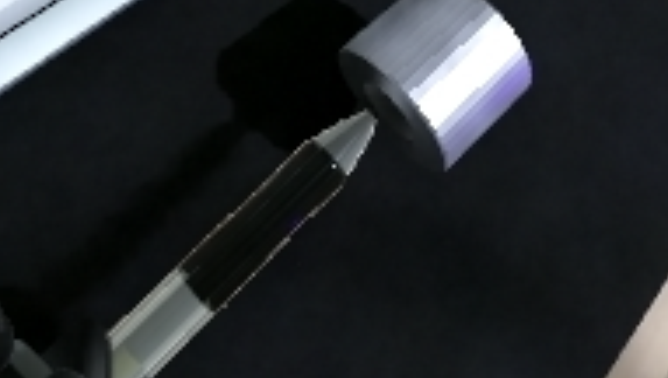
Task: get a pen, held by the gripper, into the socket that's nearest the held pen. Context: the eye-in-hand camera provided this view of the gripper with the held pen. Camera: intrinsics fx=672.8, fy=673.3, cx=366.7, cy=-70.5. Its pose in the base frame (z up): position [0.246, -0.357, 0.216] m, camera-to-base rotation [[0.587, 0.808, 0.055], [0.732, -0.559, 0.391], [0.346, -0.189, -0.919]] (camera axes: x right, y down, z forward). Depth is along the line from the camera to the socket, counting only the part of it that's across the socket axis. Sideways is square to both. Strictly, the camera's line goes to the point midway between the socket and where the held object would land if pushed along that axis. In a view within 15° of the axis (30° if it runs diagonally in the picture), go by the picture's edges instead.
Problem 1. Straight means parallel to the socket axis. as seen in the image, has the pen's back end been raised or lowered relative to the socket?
it's been lowered.
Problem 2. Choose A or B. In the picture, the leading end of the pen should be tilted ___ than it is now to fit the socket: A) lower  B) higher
A
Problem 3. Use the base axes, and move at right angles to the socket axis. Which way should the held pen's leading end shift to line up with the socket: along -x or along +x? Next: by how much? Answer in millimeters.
+x, 1.7 mm
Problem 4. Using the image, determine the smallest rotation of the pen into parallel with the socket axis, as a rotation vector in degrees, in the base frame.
[-2, 0, -3]
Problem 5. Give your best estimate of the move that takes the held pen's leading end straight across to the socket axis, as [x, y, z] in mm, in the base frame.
[1.7, 0.0, 0.3]
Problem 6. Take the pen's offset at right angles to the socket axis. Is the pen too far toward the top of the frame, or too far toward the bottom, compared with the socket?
Too far toward the top
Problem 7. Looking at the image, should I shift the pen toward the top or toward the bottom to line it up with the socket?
Shift it toward the bottom of the image.
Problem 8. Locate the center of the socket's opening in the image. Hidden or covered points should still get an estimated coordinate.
(389, 111)
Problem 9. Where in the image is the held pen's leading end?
(376, 111)
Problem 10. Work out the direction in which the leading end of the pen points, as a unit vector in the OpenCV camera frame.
[0.71, -0.61, 0.35]
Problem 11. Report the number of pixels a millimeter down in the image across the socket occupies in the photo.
4.8
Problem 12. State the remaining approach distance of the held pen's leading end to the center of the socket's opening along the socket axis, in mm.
2.1 mm
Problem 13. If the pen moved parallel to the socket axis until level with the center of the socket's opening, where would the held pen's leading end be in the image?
(383, 104)
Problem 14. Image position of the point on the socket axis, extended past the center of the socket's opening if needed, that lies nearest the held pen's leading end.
(382, 117)
